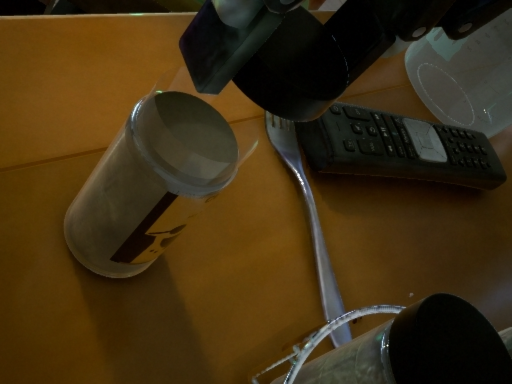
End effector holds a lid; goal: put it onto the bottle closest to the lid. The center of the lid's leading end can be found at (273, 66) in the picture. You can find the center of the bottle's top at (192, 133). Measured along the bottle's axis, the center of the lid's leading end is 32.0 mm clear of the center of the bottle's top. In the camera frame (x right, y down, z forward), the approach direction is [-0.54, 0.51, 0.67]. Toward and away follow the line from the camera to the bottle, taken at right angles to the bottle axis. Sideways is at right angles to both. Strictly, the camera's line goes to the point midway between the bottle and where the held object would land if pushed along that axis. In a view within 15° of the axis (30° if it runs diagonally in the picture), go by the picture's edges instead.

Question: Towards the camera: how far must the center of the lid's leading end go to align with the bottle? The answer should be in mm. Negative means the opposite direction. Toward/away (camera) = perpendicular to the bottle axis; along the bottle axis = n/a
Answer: 16

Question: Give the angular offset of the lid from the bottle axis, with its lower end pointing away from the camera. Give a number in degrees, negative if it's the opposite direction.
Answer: 0

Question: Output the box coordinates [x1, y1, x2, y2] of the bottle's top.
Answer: [142, 91, 237, 178]

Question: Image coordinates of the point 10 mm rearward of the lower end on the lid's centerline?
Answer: (291, 46)

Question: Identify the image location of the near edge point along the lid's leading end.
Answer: (248, 98)

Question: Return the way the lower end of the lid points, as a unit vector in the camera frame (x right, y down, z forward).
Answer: [-0.54, 0.50, 0.68]

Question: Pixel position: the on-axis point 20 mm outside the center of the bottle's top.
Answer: (221, 98)

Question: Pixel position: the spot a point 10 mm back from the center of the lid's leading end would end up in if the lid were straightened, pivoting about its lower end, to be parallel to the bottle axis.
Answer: (290, 46)

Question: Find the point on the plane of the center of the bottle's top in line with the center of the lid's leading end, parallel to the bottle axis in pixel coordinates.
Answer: (225, 123)

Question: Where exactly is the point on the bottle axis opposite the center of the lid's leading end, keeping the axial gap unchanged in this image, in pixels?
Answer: (240, 74)
